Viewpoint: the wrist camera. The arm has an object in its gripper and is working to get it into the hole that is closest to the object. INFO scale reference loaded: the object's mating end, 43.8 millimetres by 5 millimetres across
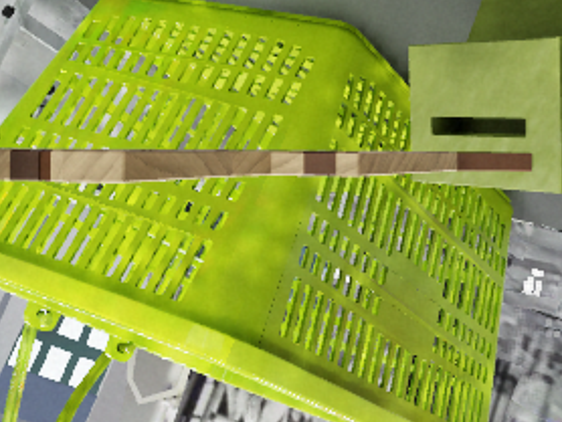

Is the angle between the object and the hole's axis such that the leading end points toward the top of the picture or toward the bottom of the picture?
Down
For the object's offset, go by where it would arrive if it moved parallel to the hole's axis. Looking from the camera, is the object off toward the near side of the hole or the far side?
Far side
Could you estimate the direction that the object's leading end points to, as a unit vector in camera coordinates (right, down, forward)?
[0.55, 0.04, 0.84]
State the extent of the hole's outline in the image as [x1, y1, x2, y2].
[431, 116, 526, 138]
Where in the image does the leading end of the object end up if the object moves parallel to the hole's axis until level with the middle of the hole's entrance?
(473, 152)
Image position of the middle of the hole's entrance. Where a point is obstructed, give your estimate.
(476, 126)
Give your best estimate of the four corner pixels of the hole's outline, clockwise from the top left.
(431, 116), (525, 118), (526, 138), (431, 134)
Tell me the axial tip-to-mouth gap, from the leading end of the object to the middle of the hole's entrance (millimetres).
28.5
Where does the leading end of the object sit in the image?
(413, 158)
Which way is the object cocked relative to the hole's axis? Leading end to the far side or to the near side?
Far side
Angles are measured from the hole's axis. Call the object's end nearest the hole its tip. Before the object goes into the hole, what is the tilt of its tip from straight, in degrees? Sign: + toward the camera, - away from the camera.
-16°
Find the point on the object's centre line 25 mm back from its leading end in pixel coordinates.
(372, 158)
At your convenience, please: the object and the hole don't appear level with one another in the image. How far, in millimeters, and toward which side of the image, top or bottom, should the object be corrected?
Toward the top, 9.0 mm
